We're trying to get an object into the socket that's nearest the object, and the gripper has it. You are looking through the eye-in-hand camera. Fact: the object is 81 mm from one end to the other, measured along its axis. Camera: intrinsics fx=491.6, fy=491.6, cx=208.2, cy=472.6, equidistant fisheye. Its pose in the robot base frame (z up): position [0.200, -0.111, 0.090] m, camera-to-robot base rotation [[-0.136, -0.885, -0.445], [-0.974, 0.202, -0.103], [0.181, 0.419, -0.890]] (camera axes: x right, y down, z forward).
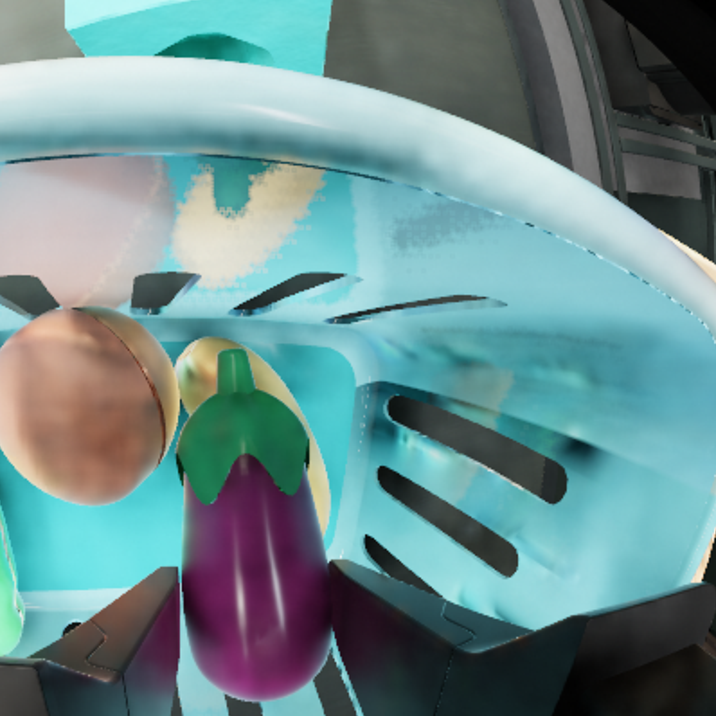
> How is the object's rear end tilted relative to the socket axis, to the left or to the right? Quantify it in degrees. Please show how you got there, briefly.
Leading end at (231, 349)
50 mm back along its center line: (254, 578)
If it were straight, that would be at (255, 579)
The difference has a component of 0.5 px to the left
At about 4.5 px/mm, that's 0.5 / 4.5 = 0.1 mm
Its rear end leans asin(0.1 / 50) = 0° that way
Final answer: 0 deg
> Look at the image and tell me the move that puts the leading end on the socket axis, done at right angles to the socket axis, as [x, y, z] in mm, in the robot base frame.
[0.4, -2.1, 2.0]
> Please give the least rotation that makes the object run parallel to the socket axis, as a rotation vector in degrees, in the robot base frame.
[0, 1, 0]
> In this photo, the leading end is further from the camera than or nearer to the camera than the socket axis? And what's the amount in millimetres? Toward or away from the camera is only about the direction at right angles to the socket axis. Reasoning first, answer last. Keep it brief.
Leading end at (231, 349), socket at (206, 72)
Gap along the axis ≈ 64.4 mm
Pushed straight in, it lands at (195, 77)
Its miss has a component of 3.7 px further from the camera
Scale that way ≈ 2.33 px/mm
Offset = 3.7 / 2.33 = 1.6 mm
Final answer: 1.6 mm further
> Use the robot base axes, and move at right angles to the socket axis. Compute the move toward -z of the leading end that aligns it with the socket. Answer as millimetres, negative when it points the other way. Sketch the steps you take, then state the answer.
Move to the right ≈ 2.5 mm, along [-0.01, -0.98, 0.21]
Move further from the camera ≈ -1.6 mm, along [-0.26, -0.20, -0.94]
z: 2.5 × 0.21 + -1.6 × -0.94 = 2.0 mm
Final answer: -2.0
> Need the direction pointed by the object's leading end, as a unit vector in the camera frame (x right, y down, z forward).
[-0.12, -0.97, -0.21]
